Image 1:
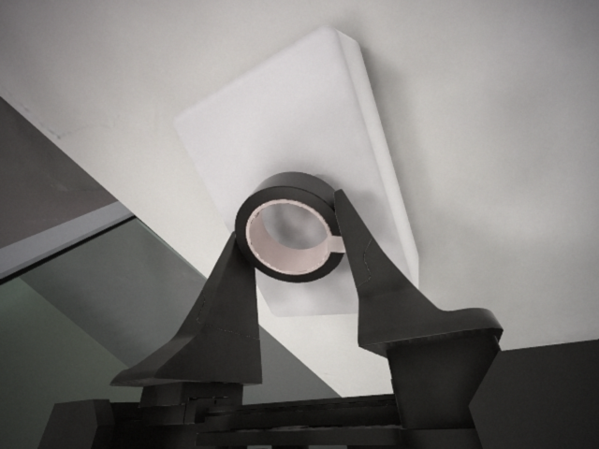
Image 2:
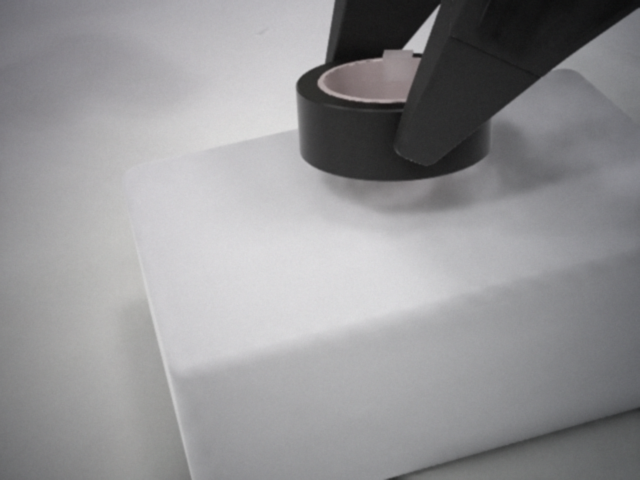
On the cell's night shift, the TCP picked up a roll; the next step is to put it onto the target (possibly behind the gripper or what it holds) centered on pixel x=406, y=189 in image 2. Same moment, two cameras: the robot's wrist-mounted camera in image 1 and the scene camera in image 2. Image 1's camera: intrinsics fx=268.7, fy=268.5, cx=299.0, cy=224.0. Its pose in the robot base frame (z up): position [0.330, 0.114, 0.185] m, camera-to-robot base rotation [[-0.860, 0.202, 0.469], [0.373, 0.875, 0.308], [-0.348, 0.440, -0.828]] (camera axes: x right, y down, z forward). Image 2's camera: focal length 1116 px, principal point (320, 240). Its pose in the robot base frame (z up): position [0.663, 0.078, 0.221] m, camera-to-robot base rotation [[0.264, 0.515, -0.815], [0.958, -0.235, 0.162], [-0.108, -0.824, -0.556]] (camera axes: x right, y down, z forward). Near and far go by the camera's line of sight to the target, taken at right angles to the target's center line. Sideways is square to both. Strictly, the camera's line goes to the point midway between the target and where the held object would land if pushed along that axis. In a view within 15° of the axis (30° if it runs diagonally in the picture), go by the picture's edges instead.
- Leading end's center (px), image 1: (296, 219)
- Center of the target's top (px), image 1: (292, 215)
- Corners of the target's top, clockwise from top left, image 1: (168, 119), (329, 21), (418, 312), (273, 318)
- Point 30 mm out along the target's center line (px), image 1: (270, 240)
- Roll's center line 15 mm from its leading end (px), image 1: (290, 234)
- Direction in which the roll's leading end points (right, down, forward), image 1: [0.19, -0.49, 0.85]
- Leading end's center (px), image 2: (395, 147)
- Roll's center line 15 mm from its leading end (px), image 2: (393, 96)
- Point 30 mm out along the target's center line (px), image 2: (399, 94)
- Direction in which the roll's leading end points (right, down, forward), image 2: [0.05, 0.91, 0.42]
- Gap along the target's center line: 10 mm
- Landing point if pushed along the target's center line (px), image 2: (397, 178)
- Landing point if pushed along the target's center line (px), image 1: (303, 212)
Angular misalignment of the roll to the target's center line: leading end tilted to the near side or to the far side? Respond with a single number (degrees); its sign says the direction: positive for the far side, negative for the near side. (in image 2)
-9
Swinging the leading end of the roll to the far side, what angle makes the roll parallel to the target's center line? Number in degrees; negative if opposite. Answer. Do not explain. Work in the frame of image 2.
9
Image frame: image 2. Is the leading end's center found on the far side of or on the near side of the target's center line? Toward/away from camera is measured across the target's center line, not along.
Far side
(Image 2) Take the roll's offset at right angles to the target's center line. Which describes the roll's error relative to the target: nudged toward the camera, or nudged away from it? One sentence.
It's nudged away from the camera.
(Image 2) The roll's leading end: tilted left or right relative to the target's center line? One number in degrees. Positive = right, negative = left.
-3
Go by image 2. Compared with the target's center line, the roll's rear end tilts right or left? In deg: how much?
Right, 3 degrees
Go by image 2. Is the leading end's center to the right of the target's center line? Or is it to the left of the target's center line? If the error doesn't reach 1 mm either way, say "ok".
Left
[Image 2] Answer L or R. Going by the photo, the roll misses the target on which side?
L
